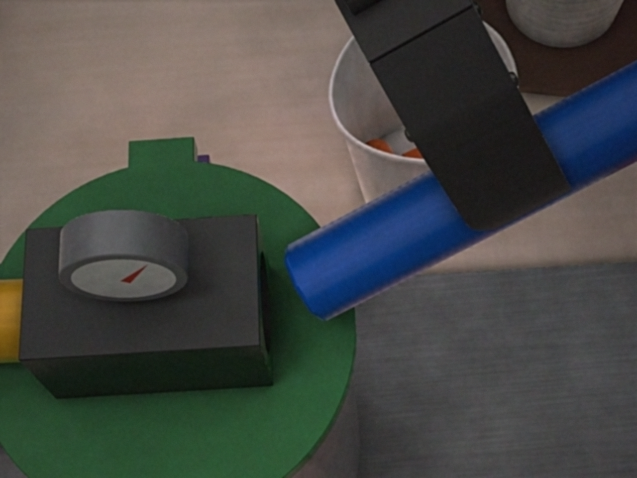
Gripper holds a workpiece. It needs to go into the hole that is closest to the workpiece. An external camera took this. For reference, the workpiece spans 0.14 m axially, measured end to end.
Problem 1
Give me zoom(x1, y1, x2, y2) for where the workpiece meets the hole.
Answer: zoom(240, 140, 510, 410)
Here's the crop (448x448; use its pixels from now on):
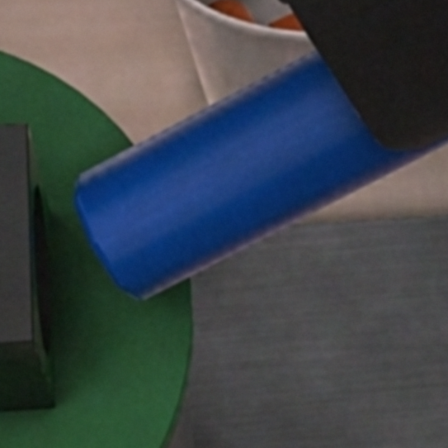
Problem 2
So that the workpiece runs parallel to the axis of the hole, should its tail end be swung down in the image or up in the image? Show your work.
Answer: Leading end at (104, 241)
30 mm back along its center line: (260, 159)
If it were straight, that would be at (281, 229)
The difference has a component of 70.4 px up in the image
At about 5.97 px/mm, that's 70.4 / 5.97 = 11.8 mm
Its tail end leans asin(11.8 / 30) = 23° that way, so its leading end points down in the image
So: down
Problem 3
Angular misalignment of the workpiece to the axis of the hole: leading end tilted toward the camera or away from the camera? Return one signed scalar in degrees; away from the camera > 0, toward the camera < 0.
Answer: +10
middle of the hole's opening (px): (41, 270)
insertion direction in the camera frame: [-1.00, 0.07, 0.04]
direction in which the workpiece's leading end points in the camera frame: [-0.87, 0.46, 0.19]
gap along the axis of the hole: 11.0 mm
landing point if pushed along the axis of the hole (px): (39, 245)
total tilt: 25 degrees
